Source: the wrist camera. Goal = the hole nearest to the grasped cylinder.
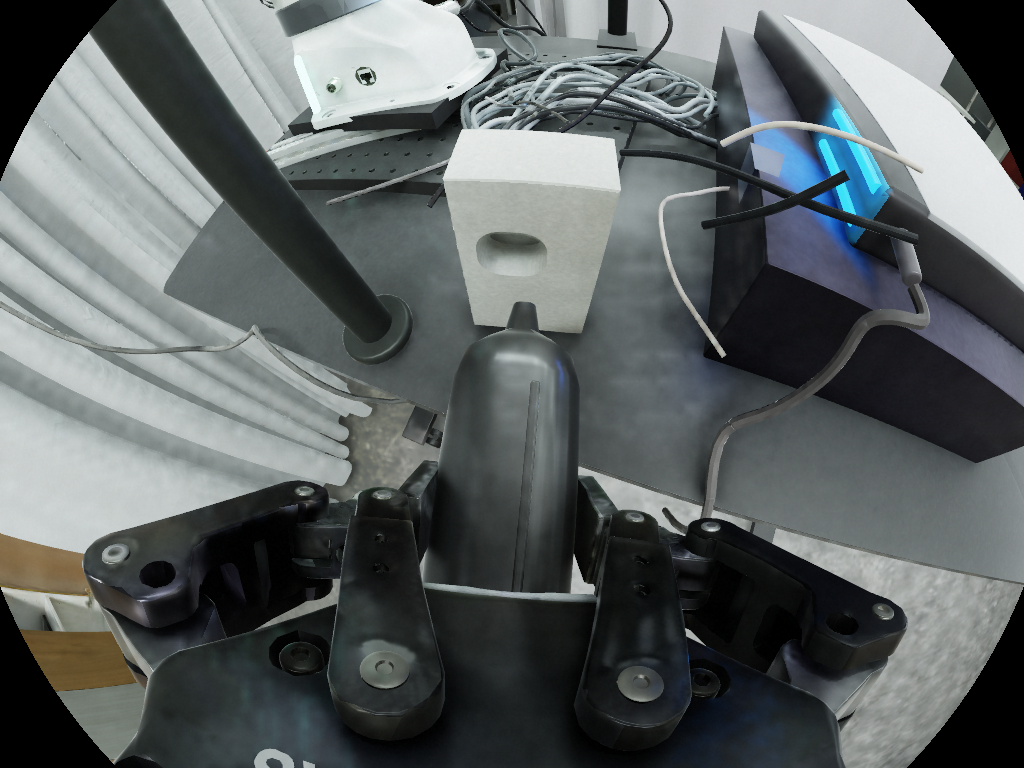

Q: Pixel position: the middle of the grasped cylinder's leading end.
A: (524, 307)

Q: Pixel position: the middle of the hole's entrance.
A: (511, 255)

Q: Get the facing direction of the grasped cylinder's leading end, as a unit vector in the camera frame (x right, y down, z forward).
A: [0.09, -0.91, 0.39]

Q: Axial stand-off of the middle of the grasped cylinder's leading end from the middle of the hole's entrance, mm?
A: 29 mm

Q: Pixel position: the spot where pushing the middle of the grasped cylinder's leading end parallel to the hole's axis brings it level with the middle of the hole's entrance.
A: (530, 254)

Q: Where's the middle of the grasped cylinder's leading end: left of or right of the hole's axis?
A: right

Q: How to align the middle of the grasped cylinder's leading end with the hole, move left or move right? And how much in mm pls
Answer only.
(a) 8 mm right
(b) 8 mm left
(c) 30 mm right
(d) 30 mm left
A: b

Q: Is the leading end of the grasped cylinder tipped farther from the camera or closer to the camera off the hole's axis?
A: farther

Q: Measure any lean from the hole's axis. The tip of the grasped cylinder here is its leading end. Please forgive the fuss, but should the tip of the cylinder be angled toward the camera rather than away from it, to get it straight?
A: Yes

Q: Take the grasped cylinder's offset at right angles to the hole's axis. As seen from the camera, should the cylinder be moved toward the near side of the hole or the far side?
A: far

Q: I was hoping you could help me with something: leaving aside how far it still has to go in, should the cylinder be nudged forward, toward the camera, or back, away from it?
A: back

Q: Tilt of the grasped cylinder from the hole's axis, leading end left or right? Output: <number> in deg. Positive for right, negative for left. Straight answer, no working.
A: -1

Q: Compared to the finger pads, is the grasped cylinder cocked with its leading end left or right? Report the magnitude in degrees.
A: 0 deg
